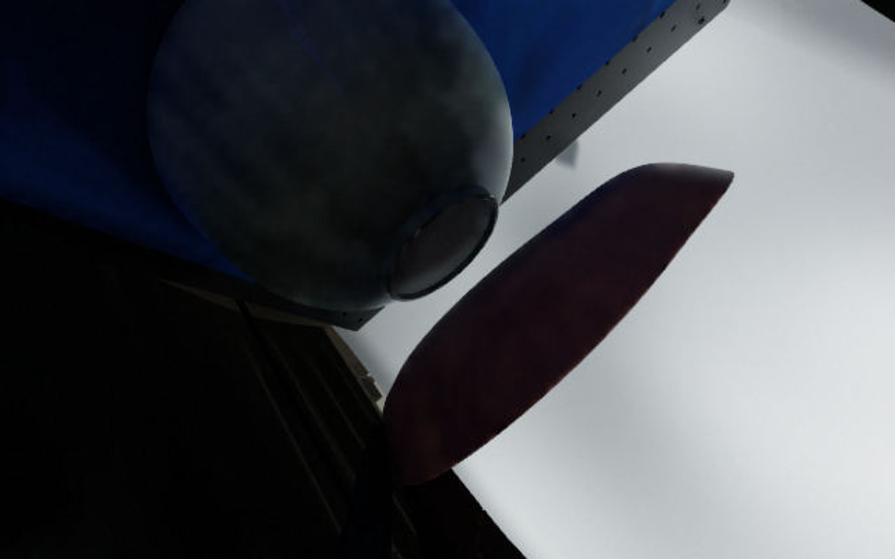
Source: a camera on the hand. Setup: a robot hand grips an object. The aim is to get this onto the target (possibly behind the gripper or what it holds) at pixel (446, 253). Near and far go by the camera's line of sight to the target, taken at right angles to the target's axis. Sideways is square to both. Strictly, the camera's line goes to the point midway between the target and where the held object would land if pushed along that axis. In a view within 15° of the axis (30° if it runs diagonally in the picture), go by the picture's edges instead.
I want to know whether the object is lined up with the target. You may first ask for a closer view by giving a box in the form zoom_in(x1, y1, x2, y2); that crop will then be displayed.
zoom_in(380, 80, 740, 440)
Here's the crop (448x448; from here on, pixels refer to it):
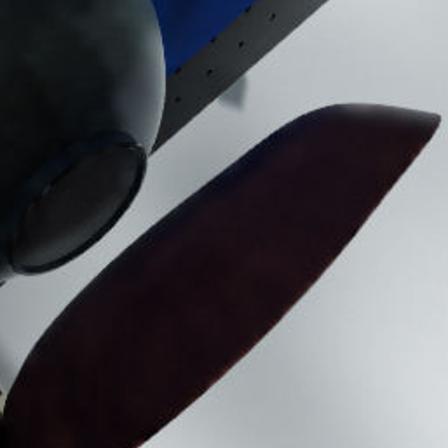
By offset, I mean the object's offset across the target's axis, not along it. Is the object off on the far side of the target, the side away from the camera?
Yes
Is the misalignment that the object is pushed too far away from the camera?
Yes
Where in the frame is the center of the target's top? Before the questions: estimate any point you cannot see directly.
[82, 215]
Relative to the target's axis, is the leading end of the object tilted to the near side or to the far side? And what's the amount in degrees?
9° to the near side
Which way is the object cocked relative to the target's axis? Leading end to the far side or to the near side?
near side
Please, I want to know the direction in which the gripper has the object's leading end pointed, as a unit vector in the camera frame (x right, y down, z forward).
[-0.66, -0.72, 0.21]
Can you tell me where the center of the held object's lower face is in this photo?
[141, 262]
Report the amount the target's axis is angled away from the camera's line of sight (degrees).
66
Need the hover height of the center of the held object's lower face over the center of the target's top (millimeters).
23.4
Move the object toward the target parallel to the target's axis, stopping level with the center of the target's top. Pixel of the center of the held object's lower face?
[93, 212]
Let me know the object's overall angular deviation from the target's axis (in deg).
9
